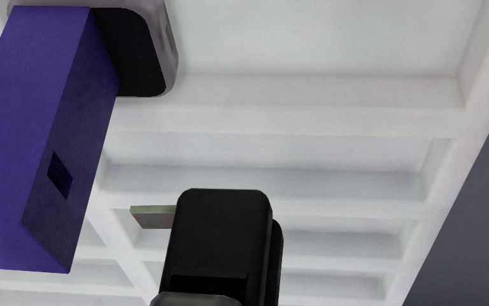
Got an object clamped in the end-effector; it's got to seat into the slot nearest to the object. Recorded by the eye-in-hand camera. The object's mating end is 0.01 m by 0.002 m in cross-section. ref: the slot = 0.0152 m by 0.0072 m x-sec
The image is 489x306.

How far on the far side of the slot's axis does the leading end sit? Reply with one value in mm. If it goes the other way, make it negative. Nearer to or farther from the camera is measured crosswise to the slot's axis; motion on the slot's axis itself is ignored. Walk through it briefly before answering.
Leading end at (136, 217), slot at (60, 176)
Gap along the axis ≈ 23.9 mm
Pushed straight in, it lands at (46, 212)
Its miss has a component of 11.2 px closer to the camera
Scale that way ≈ 1.68 px/mm
Offset = 11.2 / 1.68 = 6.7 mm
Answer: -6.7
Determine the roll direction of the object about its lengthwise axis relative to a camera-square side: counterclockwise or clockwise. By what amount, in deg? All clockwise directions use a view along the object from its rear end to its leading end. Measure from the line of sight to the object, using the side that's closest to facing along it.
Clockwise, 25°
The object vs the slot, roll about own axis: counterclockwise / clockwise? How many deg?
Counterclockwise, 1°
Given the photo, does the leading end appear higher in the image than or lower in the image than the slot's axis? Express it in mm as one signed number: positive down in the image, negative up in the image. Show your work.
Leading end at (136, 217), slot at (60, 176)
Gap along the axis ≈ 23.9 mm
Pushed straight in, it lands at (46, 212)
Its miss has a component of 37.0 px down in the image
Scale that way ≈ 3.81 px/mm
Offset = 37.0 / 3.81 = 9.7 mm
Answer: 9.7
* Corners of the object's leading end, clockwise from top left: (130, 205), (143, 222), (141, 229), (129, 213)
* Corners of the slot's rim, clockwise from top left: (54, 150), (73, 178), (66, 200), (46, 174)
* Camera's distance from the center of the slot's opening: 16.0 cm
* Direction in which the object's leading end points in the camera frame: [-0.99, 0.03, 0.16]
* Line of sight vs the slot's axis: 66°
